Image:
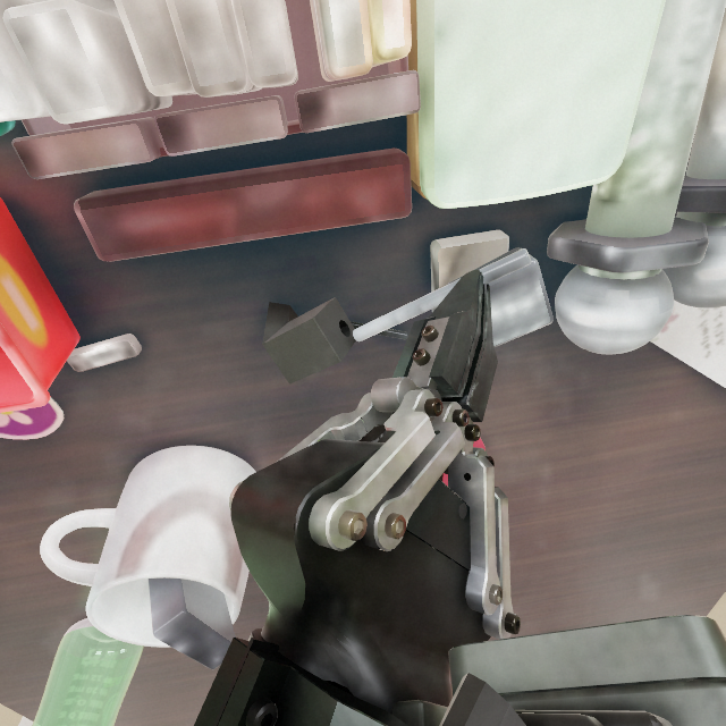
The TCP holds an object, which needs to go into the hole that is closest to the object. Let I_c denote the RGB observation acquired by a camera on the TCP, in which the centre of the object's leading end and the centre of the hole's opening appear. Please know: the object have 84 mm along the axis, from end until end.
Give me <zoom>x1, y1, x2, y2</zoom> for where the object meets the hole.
<zoom>330, 290, 450, 410</zoom>
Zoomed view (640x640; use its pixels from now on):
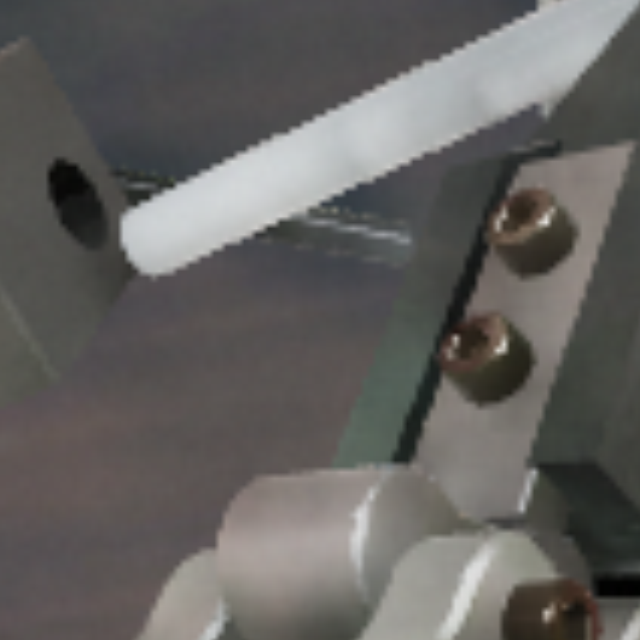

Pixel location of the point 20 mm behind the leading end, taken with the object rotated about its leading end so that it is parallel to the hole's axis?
(323, 158)

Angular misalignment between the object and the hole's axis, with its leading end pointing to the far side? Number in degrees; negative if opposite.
5

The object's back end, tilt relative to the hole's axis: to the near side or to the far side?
Near side

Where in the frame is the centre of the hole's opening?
(78, 204)

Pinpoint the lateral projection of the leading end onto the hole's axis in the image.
(110, 189)

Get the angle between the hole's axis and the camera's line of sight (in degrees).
62

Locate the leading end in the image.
(139, 244)

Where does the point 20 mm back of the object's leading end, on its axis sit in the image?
(316, 161)

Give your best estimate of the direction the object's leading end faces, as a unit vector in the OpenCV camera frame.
[-0.78, 0.32, 0.54]

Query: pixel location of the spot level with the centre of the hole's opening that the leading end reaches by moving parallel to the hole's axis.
(106, 260)

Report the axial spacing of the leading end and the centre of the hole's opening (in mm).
3.7
